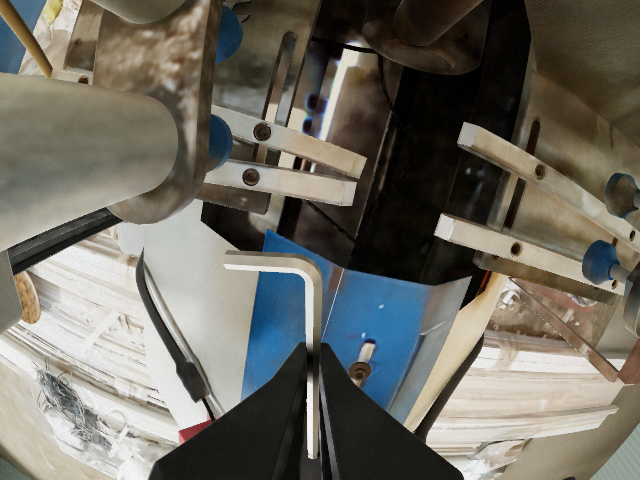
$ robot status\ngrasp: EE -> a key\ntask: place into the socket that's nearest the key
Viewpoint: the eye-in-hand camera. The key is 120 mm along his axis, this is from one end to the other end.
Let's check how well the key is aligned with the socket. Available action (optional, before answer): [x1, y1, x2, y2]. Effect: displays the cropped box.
[270, 380, 370, 480]
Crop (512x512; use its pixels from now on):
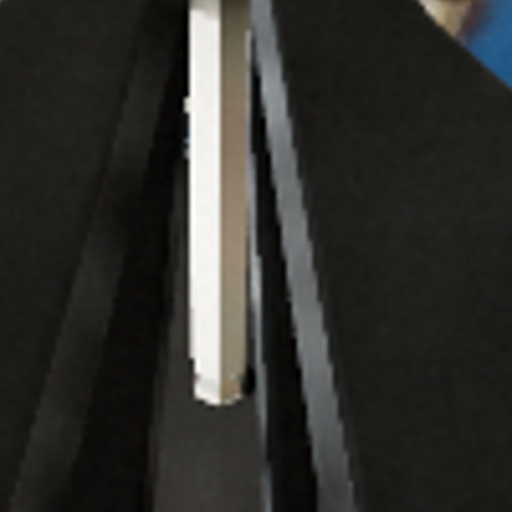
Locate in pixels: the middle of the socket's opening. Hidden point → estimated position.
[224, 380]
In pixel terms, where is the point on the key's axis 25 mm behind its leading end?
[219, 277]
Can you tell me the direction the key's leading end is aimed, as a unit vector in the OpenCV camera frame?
[-0.02, 0.90, 0.43]
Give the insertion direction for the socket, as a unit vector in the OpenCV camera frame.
[-0.02, 0.96, 0.29]
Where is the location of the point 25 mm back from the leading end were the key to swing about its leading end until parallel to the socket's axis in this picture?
[221, 246]
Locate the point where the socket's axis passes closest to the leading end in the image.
[224, 334]
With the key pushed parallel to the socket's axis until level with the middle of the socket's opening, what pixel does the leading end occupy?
[219, 434]
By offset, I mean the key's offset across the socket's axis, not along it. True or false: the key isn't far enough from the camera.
True
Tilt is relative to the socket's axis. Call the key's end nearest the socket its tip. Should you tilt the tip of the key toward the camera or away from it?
toward
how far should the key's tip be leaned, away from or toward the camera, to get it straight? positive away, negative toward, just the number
-9°
